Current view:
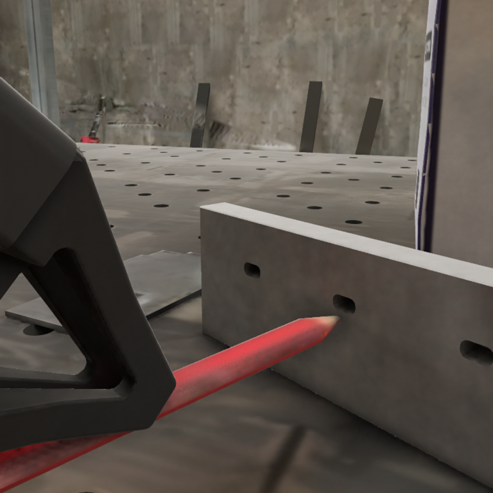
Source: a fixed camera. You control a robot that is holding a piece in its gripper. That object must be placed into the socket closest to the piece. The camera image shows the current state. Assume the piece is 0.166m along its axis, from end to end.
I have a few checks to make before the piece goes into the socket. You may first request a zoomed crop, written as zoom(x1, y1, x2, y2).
zoom(260, 250, 370, 360)
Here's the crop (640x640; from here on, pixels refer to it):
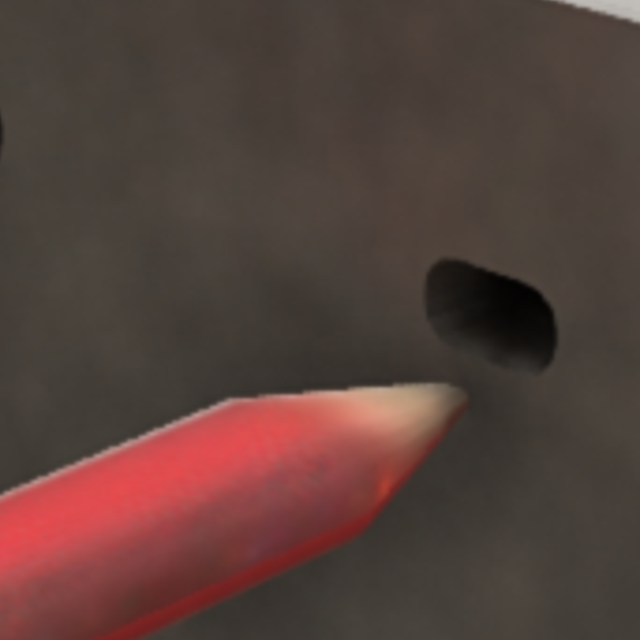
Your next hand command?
Swing the piece's back end 2.6° toward the top of the picture, pivoting on its leading end. Shift the piece 3.9 mm toward the top of the picture and 2.5 mm toward the viewer. Then slide it straight in.
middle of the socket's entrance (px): x=489, y=316
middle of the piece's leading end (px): x=452, y=395
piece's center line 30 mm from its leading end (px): x=108, y=548
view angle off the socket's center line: 44.1°
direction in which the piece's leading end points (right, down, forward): [0.75, -0.21, 0.63]
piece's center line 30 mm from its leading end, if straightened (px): x=99, y=525
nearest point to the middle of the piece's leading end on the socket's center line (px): x=457, y=327
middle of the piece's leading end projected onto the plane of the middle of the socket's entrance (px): x=484, y=384
